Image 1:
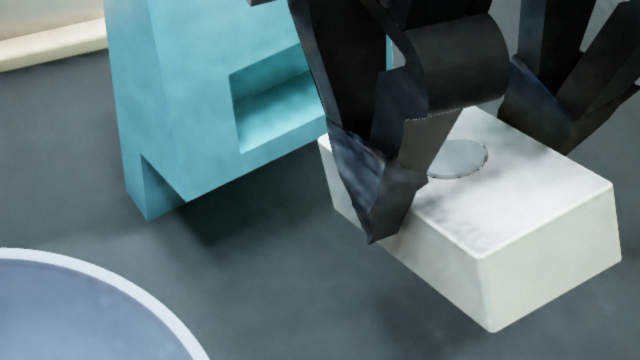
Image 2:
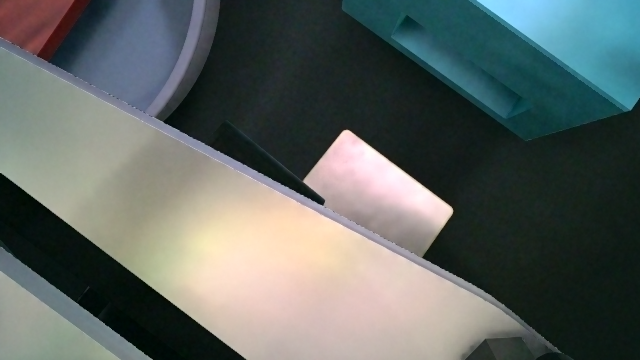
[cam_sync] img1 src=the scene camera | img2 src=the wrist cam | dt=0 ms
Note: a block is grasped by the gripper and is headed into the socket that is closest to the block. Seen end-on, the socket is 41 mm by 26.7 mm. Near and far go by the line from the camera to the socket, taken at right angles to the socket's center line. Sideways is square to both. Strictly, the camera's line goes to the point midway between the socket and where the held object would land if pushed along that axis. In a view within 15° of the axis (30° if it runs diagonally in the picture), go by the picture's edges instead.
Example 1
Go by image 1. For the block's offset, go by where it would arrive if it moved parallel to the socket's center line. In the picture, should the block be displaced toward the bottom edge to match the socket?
Yes
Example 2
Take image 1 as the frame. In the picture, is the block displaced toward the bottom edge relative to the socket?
No
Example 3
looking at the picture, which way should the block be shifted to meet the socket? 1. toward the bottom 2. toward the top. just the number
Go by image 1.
1
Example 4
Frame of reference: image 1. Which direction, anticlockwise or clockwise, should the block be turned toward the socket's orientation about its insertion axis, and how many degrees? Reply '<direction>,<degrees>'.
clockwise,2
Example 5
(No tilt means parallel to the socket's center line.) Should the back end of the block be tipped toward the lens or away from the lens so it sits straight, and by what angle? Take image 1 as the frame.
Away from the lens, 10°
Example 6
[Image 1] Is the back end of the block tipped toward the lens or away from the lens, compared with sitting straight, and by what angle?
Toward the lens, 10°
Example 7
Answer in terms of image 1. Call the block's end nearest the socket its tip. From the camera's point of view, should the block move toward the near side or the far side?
Toward the near side.
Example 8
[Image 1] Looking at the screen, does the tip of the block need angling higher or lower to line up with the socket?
Higher
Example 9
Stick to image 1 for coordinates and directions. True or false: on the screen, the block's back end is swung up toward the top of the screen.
True
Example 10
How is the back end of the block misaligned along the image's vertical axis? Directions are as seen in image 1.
Tilted up
